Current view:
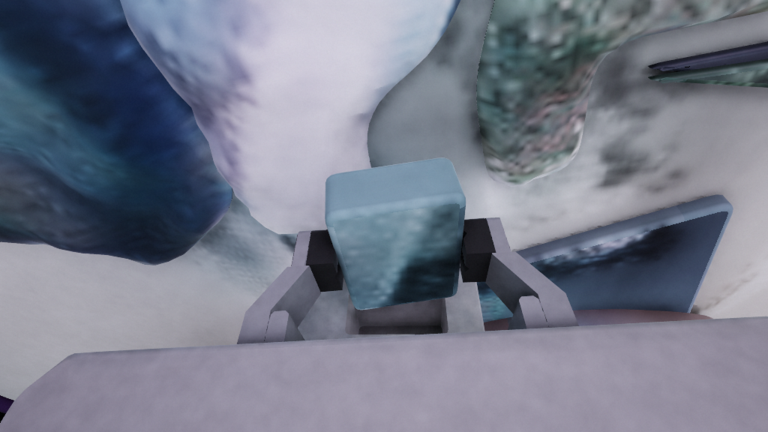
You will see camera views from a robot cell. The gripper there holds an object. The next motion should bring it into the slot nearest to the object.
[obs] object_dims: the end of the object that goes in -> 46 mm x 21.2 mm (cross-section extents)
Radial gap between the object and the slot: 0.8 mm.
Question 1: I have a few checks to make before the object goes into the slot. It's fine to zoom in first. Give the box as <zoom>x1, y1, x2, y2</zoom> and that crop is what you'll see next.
<zoom>280, 90, 560, 370</zoom>
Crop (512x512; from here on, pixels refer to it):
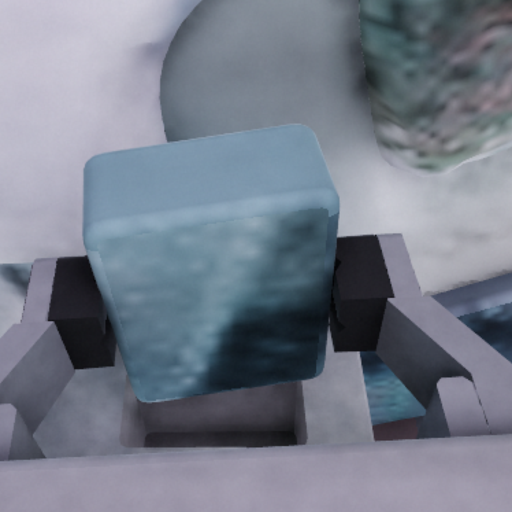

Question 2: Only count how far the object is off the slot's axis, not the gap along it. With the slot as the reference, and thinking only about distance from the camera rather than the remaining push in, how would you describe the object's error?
Further from the camera than the target

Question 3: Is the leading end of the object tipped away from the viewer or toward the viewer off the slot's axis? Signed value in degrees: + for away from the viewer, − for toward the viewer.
1

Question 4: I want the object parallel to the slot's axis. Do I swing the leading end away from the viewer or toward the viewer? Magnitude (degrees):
1° toward

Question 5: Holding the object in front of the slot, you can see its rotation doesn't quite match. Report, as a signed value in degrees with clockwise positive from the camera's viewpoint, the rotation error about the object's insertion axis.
-8 degrees

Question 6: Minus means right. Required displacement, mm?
4.4 mm

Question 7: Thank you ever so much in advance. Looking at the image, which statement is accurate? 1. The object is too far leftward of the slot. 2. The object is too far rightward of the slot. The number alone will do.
2

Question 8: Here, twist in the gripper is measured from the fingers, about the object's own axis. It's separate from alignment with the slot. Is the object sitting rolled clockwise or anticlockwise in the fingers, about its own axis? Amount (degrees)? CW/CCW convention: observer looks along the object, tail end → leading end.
5° anticlockwise

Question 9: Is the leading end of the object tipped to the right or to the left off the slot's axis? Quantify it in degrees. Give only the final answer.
1° right

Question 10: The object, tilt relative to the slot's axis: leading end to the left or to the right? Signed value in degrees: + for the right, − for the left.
1

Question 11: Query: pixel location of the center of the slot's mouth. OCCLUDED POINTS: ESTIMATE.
(212, 405)

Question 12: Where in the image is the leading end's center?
(224, 356)

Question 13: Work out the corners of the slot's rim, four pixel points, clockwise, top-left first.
(127, 368), (300, 365), (308, 446), (117, 447)

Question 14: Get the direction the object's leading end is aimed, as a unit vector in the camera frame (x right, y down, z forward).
[0.11, 0.67, 0.73]

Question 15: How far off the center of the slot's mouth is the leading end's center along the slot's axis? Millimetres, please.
15.3 mm

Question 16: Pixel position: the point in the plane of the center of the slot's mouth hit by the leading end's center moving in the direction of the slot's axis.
(227, 388)

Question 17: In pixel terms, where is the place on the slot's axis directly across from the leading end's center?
(208, 374)
